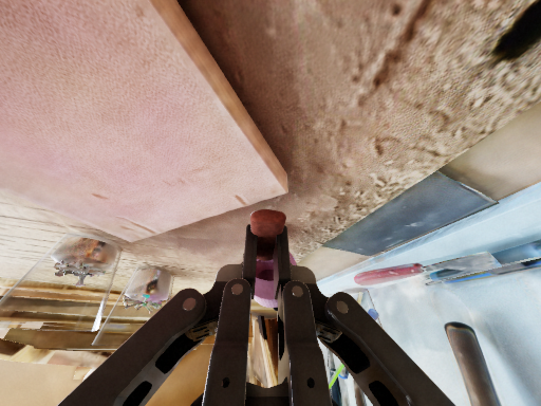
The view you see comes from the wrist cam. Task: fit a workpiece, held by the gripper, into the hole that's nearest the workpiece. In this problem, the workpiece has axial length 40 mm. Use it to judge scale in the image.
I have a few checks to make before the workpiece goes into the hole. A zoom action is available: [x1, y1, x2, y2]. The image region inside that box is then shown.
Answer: [210, 180, 320, 290]
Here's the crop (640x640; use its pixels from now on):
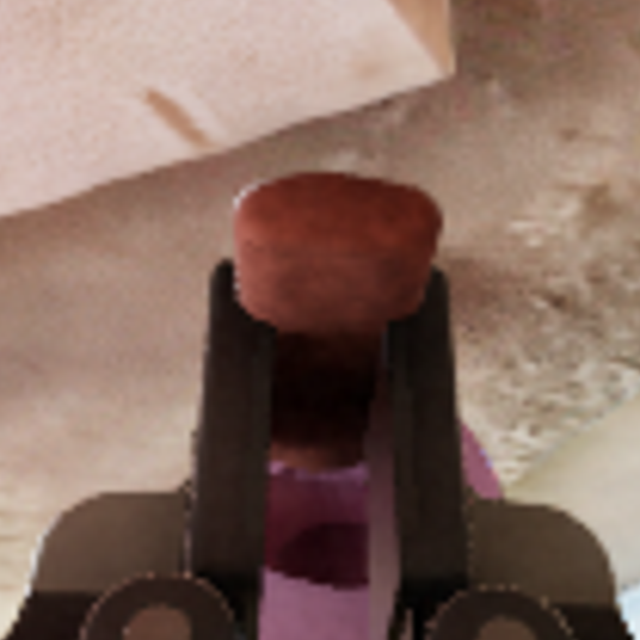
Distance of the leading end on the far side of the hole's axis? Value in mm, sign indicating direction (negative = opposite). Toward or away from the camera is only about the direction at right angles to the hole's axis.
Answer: 9.0
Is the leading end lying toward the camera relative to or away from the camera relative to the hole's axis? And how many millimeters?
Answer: Away, 9.0 mm
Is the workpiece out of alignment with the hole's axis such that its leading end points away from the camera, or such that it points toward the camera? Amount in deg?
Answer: Toward, 6 degrees
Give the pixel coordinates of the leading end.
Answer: x=315, y=430
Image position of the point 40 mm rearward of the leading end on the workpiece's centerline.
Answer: x=338, y=209
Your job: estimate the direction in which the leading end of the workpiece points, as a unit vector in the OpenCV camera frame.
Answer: [-0.08, 0.70, 0.71]
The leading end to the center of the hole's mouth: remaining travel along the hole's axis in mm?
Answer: 7.3 mm
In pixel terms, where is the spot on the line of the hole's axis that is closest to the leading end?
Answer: x=341, y=500
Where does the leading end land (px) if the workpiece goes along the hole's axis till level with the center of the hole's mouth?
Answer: x=320, y=453
